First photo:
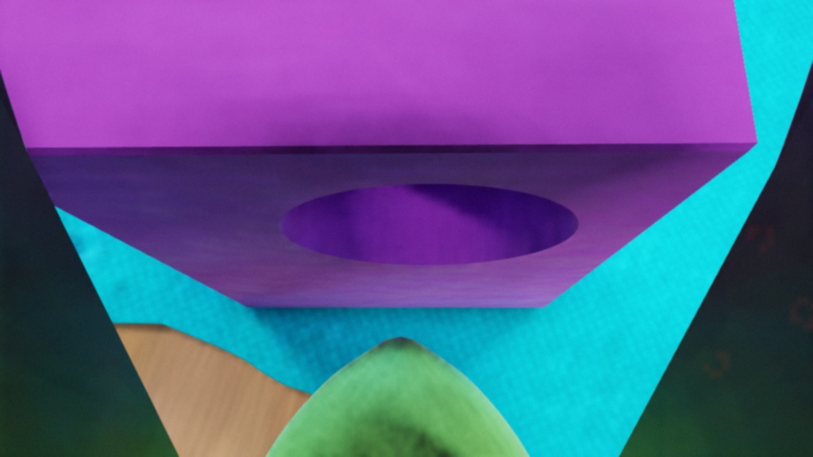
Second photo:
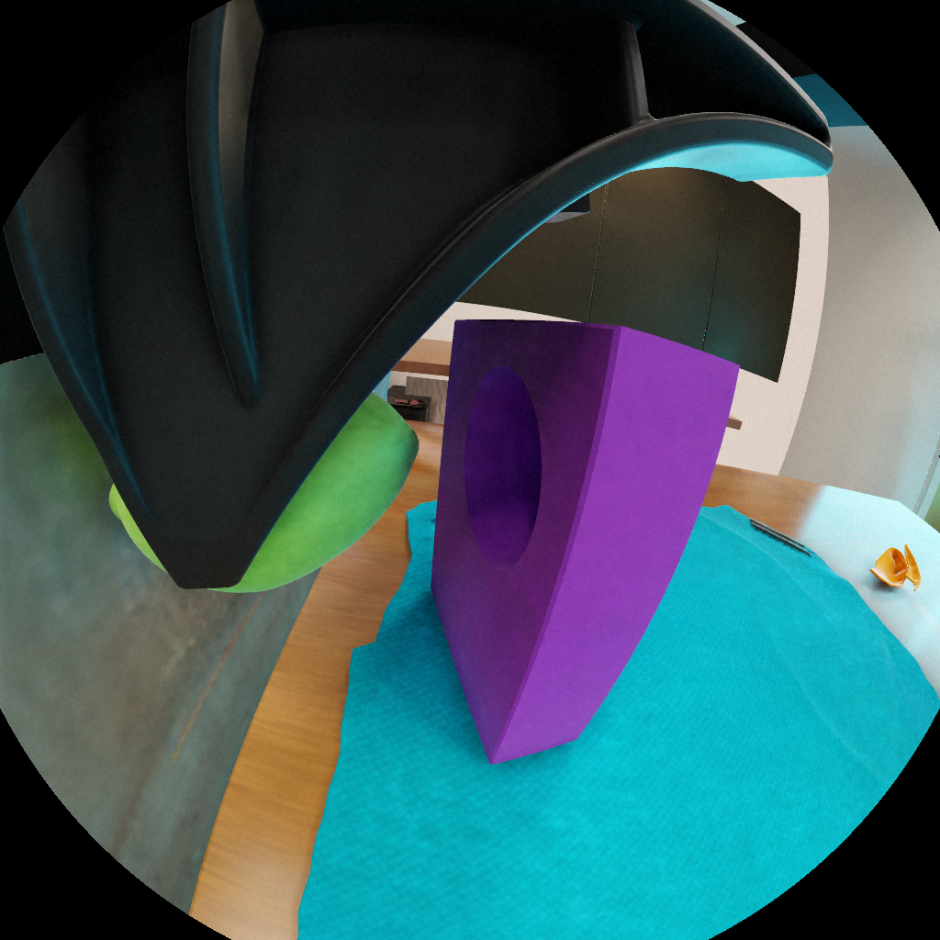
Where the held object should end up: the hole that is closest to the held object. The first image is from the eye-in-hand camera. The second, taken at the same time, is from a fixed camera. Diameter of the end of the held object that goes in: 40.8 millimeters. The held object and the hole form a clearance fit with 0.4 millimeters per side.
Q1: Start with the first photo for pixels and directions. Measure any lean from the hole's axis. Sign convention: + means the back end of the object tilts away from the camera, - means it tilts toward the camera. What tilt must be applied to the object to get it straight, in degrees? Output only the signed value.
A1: -11
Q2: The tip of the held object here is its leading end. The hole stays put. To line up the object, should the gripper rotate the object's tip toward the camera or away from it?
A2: Rotate the tip 11° away from the camera.
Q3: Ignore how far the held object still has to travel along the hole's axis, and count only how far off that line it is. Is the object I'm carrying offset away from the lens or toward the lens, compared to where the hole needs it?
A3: It's offset toward the lens.
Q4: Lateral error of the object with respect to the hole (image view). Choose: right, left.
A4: Left
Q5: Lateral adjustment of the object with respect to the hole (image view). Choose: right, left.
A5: Right
